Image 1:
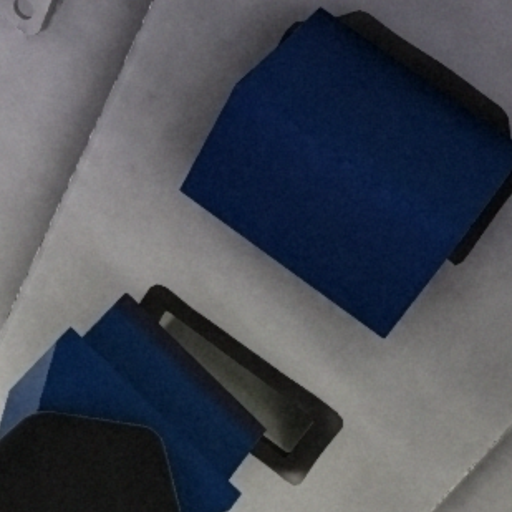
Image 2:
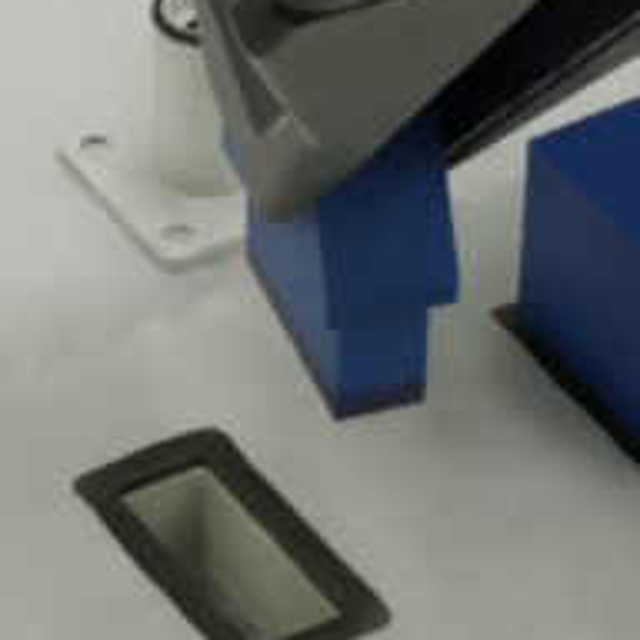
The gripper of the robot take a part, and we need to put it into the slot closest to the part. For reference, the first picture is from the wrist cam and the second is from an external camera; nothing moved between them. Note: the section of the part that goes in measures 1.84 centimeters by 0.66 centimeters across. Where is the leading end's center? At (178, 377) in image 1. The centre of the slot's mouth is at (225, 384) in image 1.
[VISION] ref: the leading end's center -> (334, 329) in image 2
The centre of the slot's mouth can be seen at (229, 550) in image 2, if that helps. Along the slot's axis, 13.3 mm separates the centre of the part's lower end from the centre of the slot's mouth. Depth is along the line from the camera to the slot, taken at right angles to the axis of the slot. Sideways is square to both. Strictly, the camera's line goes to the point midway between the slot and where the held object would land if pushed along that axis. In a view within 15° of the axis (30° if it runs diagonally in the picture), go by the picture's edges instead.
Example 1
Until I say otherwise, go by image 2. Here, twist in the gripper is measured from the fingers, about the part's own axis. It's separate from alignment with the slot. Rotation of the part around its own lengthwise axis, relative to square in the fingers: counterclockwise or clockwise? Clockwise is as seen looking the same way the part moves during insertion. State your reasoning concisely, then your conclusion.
Across its leading end, its midline runs from (289, 339) to (378, 320)
Square in the fingers, that would run from (291, 342) to (376, 317)
So it's rolled about 6° clockwise
Answer: clockwise
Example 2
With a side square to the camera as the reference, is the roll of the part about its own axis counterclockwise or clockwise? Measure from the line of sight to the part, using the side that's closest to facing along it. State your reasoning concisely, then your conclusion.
Across its leading end, its midline runs from (289, 339) to (378, 320)
Square to the camera, that would run from (286, 328) to (381, 331)
So it's rolled about 21° counterclockwise
Answer: counterclockwise
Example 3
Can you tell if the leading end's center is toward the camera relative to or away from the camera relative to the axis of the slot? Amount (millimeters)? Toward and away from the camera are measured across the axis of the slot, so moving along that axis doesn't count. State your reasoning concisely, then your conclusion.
Image 2: leading end at (334, 329), slot at (229, 550)
Image 1: leading end at (178, 377), slot at (225, 384)
Let g be the gap along the axis, d the offset away from image 2's camera, and s the offset to the right in image 2
s ≈ 7.2 mm
In image 2 it looks 15.3 mm out along the axis: 0.75 g + 0.67 d - 0.01 s = 15.3
In image 1 it looks 2.3 mm out along the axis: 0.71 g - 0.33 d - 0.63 s = 2.3
Solving: g = 13.3 mm, d = 8.0 mm
Answer: 8.0 mm away
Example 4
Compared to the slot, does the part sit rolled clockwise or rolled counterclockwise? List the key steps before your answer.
Across its leading end, its midline runs from (289, 339) to (378, 320)
Matched to the slot, that would run from (293, 345) to (374, 314)
So it's rolled about 12° clockwise
Answer: clockwise
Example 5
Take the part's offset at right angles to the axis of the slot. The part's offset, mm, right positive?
7.2 mm
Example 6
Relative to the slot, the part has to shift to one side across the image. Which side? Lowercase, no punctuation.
left
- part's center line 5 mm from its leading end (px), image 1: (153, 406)
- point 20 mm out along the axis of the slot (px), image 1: (131, 497)
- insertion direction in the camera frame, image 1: [0.52, -0.55, 0.66]
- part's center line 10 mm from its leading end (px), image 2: (337, 218)
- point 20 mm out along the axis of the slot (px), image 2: (229, 329)
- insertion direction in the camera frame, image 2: [0.02, 0.78, 0.62]
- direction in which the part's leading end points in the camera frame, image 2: [0.00, 0.78, 0.62]
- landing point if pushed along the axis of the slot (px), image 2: (332, 474)
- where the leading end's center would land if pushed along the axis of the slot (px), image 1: (241, 305)
